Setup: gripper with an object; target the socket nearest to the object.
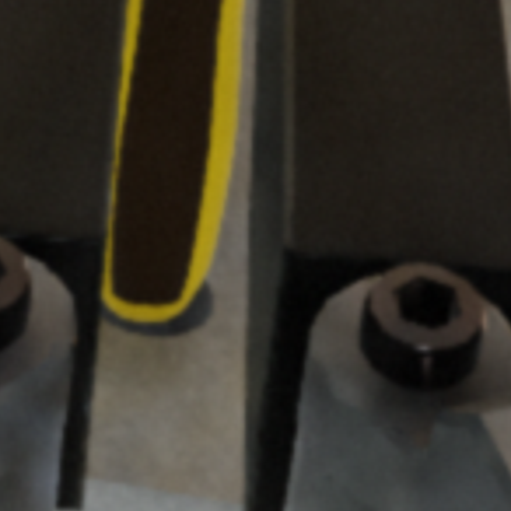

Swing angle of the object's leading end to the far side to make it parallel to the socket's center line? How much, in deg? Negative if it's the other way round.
-9.0
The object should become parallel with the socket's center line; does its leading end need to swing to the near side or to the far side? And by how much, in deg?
Near side, 9.0°
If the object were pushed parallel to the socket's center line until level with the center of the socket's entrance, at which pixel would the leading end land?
(140, 319)
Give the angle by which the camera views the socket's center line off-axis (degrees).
44.6°
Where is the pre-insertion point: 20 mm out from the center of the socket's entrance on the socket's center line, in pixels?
(197, 130)
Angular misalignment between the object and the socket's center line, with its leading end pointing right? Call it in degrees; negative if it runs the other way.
6.4
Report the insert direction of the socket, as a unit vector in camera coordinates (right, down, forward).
[-0.25, 0.79, 0.56]
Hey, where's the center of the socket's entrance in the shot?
(146, 291)
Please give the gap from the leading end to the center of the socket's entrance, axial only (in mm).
1.3 mm
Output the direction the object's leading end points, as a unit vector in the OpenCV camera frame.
[-0.11, 0.73, 0.68]
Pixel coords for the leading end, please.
(143, 309)
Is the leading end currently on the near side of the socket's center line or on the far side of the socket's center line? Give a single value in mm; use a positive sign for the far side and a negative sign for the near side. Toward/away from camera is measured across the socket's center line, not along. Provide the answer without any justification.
-3.5
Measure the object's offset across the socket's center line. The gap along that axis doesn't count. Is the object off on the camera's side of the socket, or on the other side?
the camera's side
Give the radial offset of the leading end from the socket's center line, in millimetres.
3.5 mm
